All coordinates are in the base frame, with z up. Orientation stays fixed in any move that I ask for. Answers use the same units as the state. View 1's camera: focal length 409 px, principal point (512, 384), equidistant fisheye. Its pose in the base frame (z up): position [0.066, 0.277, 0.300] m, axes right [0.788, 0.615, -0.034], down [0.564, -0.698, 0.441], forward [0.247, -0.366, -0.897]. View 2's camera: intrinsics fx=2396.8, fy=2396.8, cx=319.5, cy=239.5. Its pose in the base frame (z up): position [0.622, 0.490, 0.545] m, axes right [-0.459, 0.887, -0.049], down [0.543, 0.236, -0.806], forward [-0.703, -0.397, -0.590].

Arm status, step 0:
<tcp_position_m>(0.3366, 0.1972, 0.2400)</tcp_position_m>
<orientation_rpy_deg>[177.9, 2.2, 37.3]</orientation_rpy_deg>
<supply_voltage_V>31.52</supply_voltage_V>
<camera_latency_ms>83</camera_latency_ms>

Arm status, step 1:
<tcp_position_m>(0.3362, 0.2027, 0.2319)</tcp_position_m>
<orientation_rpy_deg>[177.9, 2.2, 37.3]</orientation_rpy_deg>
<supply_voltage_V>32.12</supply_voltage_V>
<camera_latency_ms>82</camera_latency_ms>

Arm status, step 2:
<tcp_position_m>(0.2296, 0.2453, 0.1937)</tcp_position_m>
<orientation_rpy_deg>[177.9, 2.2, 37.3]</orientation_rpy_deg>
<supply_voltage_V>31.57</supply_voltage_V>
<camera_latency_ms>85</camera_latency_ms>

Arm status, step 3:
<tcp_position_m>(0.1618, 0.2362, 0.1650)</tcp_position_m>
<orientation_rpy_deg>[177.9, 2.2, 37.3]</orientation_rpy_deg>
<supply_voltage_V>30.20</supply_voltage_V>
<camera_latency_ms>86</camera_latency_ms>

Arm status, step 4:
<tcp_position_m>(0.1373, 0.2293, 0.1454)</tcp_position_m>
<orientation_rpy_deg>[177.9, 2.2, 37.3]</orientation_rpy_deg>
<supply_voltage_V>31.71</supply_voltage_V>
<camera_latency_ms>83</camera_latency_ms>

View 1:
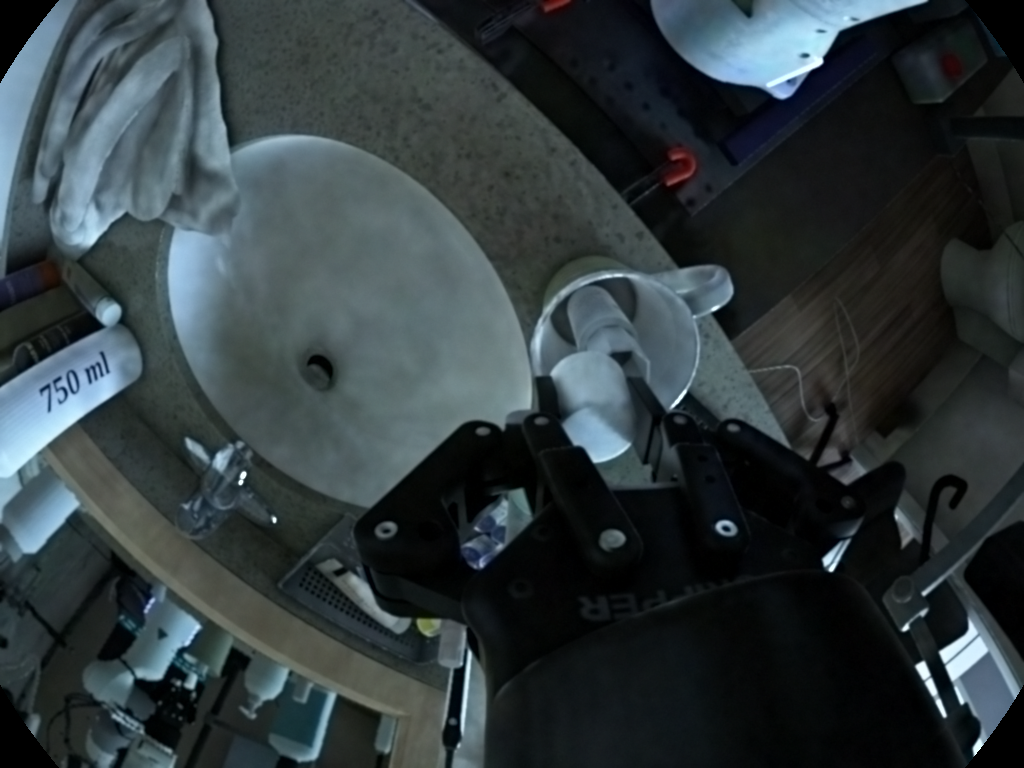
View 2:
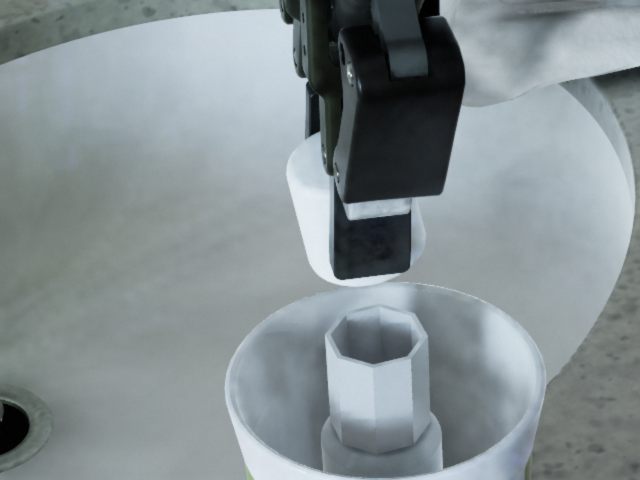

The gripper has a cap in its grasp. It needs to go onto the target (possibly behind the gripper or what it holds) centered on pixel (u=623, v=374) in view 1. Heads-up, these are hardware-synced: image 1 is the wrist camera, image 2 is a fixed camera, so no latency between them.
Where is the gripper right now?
(0.1373, 0.2293, 0.1454)

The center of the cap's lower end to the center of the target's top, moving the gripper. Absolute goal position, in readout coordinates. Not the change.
(0.1549, 0.2402, 0.1308)

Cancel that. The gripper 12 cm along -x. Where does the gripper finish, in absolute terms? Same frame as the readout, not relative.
(0.0173, 0.2293, 0.1454)

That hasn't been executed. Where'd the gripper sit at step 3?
(0.1618, 0.2362, 0.1650)
